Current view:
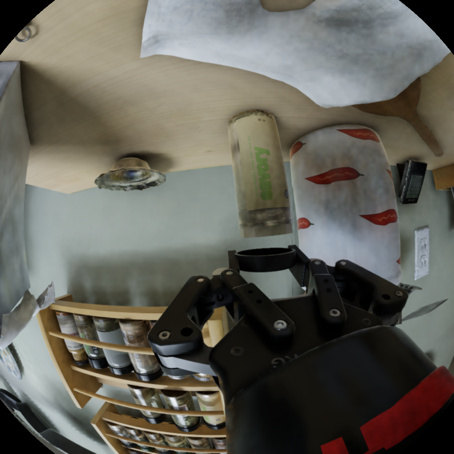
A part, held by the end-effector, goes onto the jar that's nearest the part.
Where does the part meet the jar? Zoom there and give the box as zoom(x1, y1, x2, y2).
zoom(170, 190, 300, 320)
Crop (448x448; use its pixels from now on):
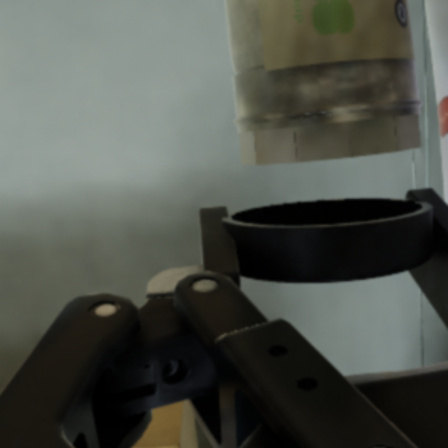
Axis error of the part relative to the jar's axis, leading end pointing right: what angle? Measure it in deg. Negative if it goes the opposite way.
2.2
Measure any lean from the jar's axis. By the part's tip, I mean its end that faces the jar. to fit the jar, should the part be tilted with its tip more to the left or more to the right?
left
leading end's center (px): (326, 210)
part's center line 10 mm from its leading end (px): (328, 252)
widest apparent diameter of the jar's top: 179 px
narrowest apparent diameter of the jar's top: 8 px
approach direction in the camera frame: [-0.10, -0.99, 0.02]
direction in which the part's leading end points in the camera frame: [-0.06, -1.00, 0.01]
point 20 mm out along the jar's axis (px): (339, 236)
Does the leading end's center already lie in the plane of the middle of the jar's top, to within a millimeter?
no
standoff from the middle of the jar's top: 12.8 mm
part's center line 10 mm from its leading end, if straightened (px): (330, 252)
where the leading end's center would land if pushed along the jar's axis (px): (321, 156)
